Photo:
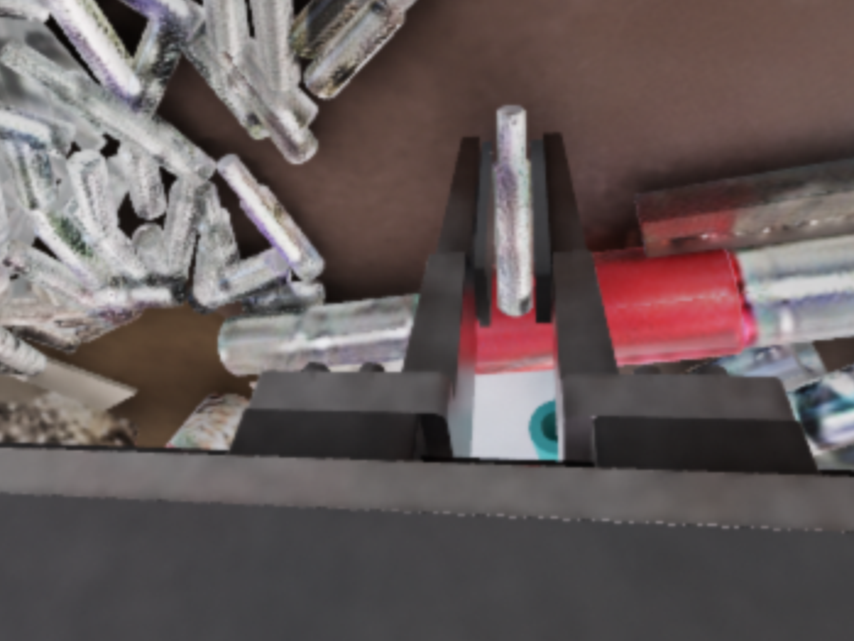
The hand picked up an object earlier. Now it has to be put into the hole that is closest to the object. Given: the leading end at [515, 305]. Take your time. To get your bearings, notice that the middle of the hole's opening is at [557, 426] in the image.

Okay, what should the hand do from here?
Swing the object's rear end 12 deg to the left and 9 deg toward the viewer, pivoting on its leading end. Move the object 1 mm to the right and 3 mm toward the viewer. Then slide it straight in.
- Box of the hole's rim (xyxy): [541, 411, 573, 441]
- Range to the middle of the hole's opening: 22.1 cm
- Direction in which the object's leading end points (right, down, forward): [0.08, 0.86, 0.50]
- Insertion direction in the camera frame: [0.27, 0.73, 0.63]
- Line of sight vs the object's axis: 48 deg
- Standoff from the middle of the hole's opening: 58 mm
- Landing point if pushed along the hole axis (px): [550, 417]
